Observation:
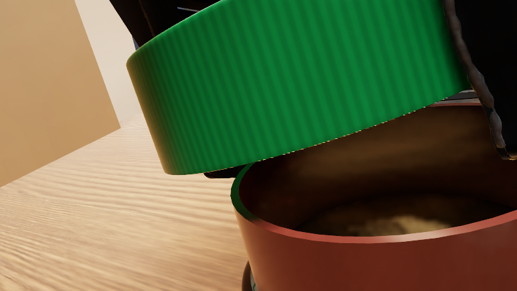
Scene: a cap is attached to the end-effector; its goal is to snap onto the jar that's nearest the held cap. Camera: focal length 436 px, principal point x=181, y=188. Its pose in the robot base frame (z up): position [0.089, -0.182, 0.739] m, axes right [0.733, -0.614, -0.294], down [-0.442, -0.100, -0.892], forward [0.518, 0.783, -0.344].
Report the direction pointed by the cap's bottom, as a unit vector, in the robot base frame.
[-0.06, -0.16, -0.98]

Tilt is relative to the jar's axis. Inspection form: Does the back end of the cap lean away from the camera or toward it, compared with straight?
The back end leans 8° away from the camera.

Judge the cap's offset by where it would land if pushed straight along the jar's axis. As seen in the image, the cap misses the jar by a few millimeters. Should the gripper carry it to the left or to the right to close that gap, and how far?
To the right, 11.2 mm

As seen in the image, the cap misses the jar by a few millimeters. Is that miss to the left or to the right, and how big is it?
To the left, 11.2 mm

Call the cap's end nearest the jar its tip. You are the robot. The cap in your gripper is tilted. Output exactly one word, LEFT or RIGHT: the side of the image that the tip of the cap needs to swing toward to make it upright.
LEFT

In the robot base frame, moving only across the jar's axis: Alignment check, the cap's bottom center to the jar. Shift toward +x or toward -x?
-x

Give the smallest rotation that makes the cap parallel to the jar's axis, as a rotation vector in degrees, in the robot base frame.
[9, -3, 0]

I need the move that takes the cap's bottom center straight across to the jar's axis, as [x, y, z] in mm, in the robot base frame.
[-2.3, -14.9, 0.0]

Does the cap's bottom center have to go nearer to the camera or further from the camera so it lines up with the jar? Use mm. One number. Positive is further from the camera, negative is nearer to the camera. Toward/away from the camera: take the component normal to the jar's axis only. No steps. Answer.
-10.1

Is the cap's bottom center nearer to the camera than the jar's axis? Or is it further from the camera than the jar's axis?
further
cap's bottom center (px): x=315, y=114
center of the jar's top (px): x=384, y=156
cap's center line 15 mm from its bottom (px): x=293, y=43
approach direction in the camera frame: [0.29, 0.89, 0.34]
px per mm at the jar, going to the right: 5.9
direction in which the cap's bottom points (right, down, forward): [0.35, 0.92, 0.18]
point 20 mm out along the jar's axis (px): x=369, y=49
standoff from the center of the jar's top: 8.1 mm
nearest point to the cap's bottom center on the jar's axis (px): x=378, y=115
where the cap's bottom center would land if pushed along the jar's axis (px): x=322, y=149
